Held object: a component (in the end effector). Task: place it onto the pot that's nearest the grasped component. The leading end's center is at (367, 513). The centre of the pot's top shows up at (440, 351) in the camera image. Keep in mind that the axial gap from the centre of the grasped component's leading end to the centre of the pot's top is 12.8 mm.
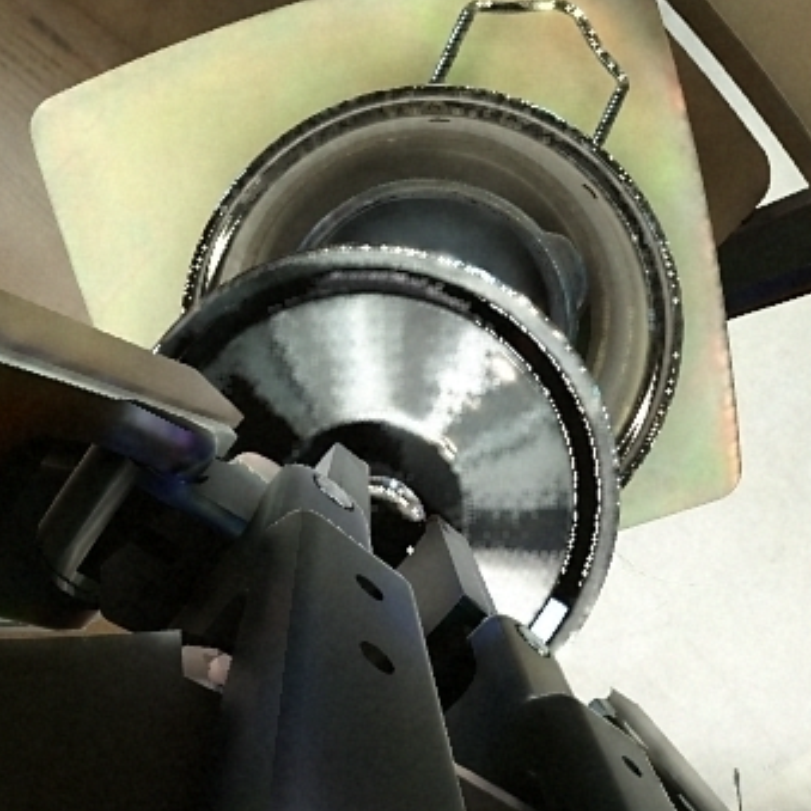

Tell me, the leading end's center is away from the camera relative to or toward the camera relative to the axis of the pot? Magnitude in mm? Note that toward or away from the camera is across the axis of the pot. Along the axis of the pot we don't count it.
25.1 mm away

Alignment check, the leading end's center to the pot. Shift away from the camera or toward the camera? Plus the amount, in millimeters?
25.1 mm toward

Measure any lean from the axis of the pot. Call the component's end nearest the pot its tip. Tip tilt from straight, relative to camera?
13° away from the camera.

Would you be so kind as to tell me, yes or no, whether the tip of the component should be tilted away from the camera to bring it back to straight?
No

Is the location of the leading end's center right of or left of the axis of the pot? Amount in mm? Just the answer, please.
18.2 mm left

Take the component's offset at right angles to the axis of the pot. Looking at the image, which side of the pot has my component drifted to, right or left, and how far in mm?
Left, 18.2 mm
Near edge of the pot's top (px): (399, 85)
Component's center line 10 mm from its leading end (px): (372, 526)
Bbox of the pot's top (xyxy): [180, 83, 682, 579]
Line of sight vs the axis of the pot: 15 degrees
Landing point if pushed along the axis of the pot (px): (367, 485)
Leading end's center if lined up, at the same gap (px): (448, 368)
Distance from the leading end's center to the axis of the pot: 31.0 mm
